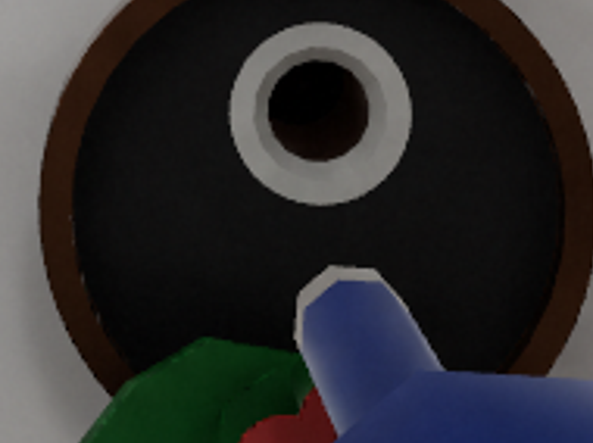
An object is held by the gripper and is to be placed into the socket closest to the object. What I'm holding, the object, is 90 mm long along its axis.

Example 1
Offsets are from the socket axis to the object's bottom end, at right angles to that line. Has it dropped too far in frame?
Yes

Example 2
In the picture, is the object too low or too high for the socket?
It's too low in the picture.

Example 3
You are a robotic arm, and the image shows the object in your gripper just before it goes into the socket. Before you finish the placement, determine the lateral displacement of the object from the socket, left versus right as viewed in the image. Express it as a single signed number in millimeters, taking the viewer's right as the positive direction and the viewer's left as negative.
-3.9 mm

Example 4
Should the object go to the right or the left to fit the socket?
It should go to the right.

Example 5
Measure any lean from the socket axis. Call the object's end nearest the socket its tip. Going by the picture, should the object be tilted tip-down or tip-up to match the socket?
tip-down

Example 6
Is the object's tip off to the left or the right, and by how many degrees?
The left, 4°

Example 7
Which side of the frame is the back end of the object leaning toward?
Right
